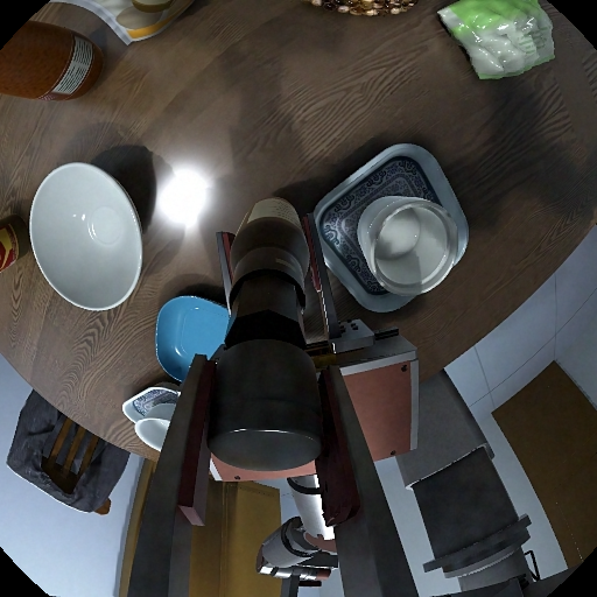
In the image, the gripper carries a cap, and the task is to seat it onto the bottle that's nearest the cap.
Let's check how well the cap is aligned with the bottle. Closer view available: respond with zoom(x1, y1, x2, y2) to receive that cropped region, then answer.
zoom(140, 270, 380, 510)
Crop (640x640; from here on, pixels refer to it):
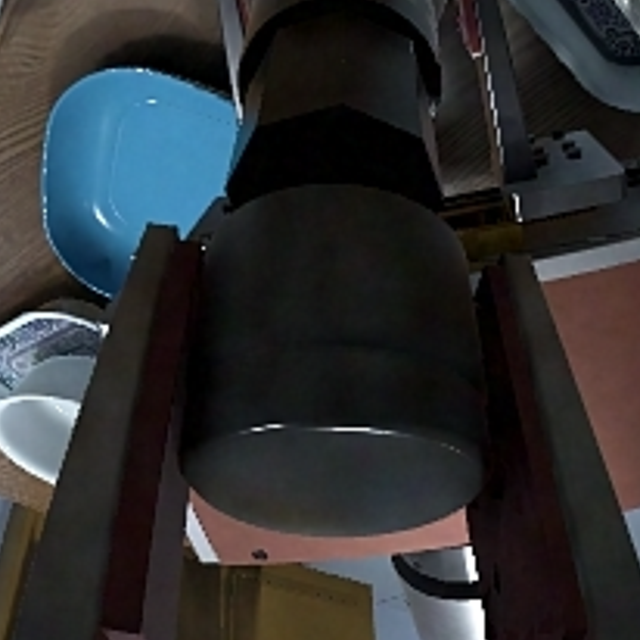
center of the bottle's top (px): (335, 197)
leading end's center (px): (335, 279)
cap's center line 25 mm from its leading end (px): (335, 475)
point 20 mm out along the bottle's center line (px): (331, 331)
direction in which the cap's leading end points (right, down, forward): [-0.08, -0.57, 0.82]
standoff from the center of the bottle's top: 5.2 mm
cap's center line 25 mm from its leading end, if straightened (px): (334, 466)
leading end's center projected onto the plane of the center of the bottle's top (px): (336, 248)
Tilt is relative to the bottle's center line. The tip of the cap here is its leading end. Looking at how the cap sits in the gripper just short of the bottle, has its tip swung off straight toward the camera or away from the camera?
Its tip has swung 5° toward the camera.
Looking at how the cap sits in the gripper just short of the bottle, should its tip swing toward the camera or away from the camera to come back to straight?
Its tip should swing 5° away from the camera.
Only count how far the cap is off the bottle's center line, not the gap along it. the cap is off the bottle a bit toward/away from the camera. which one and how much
away, 8.3 mm
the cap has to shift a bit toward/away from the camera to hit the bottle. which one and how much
toward, 8.3 mm
